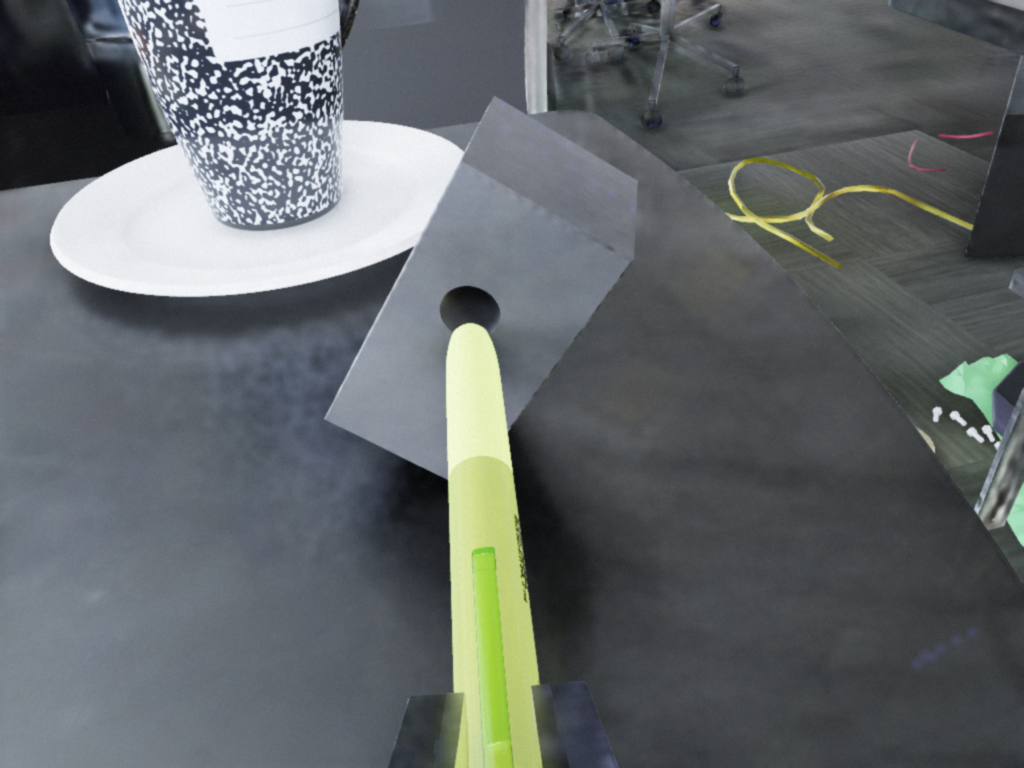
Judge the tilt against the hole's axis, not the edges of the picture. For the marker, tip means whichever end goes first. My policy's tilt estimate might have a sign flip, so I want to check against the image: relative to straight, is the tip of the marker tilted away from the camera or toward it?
The tip is tilted away from the camera.
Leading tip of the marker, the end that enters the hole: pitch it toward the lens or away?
Toward the lens
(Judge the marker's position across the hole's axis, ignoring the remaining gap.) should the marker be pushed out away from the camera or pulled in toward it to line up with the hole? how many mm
pulled in toward the camera, 5.2 mm
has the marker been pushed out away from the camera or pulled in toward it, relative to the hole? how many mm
pushed out away from the camera, 5.2 mm
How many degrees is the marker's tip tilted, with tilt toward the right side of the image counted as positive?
-11.8°
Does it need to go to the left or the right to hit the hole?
left
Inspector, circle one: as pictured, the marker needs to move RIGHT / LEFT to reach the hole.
Left
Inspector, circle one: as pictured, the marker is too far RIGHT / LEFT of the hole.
Right
